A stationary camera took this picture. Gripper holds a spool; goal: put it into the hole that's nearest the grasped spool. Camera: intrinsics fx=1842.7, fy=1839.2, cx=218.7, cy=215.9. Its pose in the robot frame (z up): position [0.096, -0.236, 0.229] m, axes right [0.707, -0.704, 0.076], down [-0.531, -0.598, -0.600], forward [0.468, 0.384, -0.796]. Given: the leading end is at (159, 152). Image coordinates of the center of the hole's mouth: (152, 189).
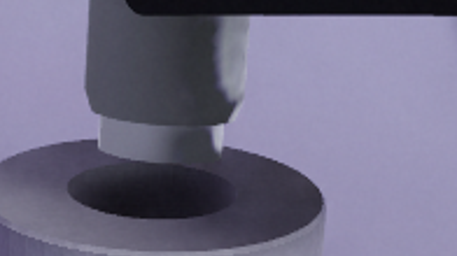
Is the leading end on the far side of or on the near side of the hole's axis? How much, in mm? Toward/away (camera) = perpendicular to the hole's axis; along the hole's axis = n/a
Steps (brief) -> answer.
Leading end at (159, 152), hole at (152, 189)
Gap along the axis ≈ 4.8 mm
Pushed straight in, it lands at (158, 191)
Its miss has a component of 1.1 px to the near side
Scale that way ≈ 2.81 px/mm
Offset = 1.1 / 2.81 = 0.4 mm
So: 0.4 mm to the near side

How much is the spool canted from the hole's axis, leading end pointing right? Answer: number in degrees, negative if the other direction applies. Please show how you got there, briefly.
Leading end at (159, 152)
10 mm back along its center line: (165, 67)
If it were straight, that would be at (163, 70)
The difference has a component of 1.7 px right
At about 8.69 px/mm, that's 1.7 / 8.69 = 0.2 mm
Its rear end leans asin(0.2 / 10) = 1° that way, so its leading end points left
So: -1

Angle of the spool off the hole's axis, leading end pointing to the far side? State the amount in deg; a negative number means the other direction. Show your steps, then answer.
If it were straight, the spool would be seen about 72° from end-on
It's seen about 79° from end-on
Its rear end leans 79 - 72 = 7° to the far side, so its leading end points to the near side
So: -7

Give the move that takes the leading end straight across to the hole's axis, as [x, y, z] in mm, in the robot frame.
[-0.2, 0.7, -0.2]

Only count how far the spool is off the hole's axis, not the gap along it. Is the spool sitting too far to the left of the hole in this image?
No

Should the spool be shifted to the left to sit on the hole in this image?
Yes

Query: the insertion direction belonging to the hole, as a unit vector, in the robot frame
[-0.38, -0.39, -0.84]

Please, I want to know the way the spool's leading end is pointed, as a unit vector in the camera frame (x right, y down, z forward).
[-0.07, 0.97, 0.22]

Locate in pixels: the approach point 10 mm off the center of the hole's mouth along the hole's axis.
(156, 108)

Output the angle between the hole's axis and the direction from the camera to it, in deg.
71
